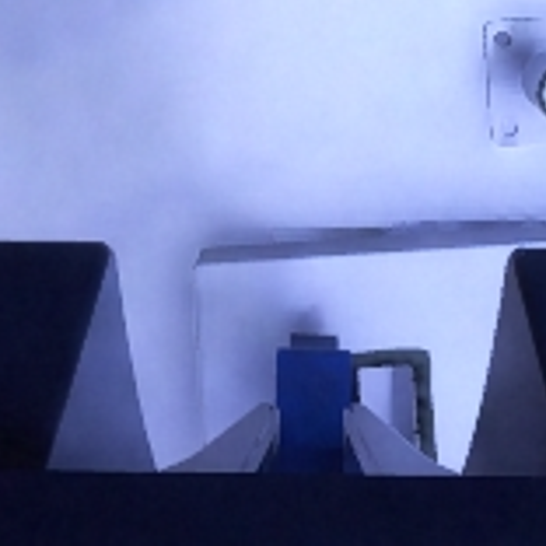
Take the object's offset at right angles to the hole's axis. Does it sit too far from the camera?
No.

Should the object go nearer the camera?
No

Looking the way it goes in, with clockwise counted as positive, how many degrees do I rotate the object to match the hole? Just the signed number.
-6

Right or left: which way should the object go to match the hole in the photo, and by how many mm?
Right, 10.3 mm
